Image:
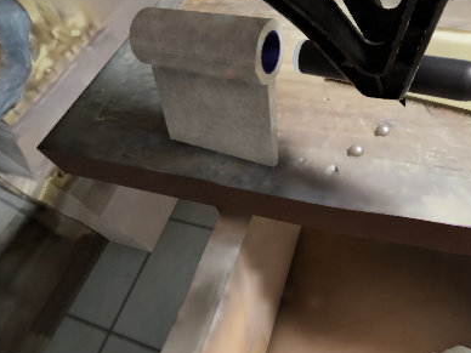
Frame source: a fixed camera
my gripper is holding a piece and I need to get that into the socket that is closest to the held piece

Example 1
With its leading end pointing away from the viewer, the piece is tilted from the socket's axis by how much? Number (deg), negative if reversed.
+4.8
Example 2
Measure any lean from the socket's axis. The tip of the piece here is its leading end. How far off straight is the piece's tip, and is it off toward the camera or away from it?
4.8°, away from the camera
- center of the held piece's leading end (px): (297, 55)
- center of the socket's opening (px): (271, 52)
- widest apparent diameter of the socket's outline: 40 px
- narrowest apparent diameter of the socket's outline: 17 px
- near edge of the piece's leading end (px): (290, 54)
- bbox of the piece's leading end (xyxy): [289, 39, 304, 71]
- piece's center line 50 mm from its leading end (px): (438, 77)
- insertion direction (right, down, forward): [-0.90, -0.18, 0.40]
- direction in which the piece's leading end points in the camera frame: [-0.86, -0.20, 0.47]
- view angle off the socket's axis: 64.7 deg
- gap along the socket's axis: 11 mm
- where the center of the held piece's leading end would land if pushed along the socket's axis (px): (270, 51)
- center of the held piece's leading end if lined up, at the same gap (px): (297, 56)
